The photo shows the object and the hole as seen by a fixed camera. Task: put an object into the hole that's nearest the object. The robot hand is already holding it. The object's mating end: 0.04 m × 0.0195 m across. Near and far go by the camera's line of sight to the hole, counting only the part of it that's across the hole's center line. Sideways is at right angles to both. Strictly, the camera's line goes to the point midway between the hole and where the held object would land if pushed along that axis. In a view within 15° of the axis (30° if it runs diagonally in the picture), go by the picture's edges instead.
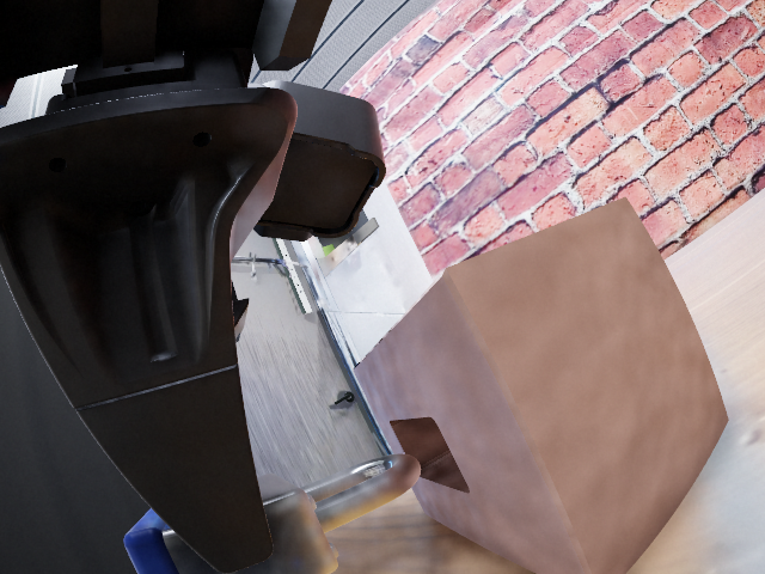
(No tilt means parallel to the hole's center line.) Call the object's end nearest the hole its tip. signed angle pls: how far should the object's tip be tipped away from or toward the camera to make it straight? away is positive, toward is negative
-13°
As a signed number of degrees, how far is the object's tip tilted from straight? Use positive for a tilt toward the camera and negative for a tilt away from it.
-13°
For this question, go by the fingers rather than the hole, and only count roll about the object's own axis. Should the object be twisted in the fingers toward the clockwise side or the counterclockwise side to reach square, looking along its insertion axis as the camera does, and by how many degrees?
the counterclockwise side, 4 degrees
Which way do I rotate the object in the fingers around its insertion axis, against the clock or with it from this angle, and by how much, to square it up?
Against the clock, 4°
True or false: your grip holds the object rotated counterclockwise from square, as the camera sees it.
False
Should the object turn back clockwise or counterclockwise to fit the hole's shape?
counterclockwise
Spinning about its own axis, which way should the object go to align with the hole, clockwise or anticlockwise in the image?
It should go anticlockwise.
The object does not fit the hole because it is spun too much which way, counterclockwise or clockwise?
clockwise
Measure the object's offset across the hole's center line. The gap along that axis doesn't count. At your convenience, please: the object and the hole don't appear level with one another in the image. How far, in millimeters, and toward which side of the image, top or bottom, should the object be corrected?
Toward the top, 0.6 mm
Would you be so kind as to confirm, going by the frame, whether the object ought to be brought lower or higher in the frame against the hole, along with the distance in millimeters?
Higher, 0.6 mm
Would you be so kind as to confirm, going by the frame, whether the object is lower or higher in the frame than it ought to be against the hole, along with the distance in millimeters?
Lower, 0.6 mm
